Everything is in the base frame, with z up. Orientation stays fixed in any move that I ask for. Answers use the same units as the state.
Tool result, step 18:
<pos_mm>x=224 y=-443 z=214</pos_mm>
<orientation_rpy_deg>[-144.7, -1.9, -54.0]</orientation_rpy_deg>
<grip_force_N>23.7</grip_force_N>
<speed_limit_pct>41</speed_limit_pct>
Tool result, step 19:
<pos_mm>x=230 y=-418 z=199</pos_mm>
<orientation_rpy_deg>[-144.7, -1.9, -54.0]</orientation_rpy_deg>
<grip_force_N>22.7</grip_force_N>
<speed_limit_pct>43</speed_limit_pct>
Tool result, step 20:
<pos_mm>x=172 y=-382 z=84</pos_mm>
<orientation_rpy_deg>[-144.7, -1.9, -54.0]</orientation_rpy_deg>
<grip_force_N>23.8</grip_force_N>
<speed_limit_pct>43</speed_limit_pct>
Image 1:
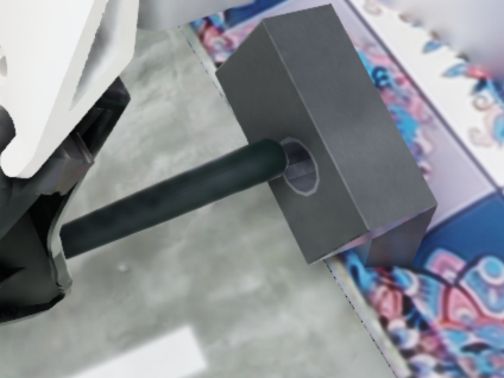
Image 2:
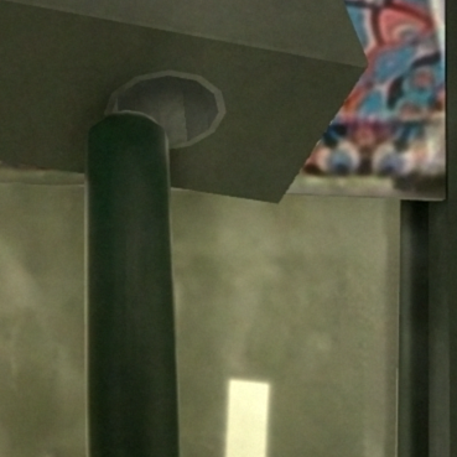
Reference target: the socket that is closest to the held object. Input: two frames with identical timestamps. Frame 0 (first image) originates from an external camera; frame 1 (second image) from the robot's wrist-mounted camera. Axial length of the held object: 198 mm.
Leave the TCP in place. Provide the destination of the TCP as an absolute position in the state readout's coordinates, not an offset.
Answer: x=172 y=-382 z=84
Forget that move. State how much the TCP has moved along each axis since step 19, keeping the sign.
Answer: x=-58 y=36 z=-115
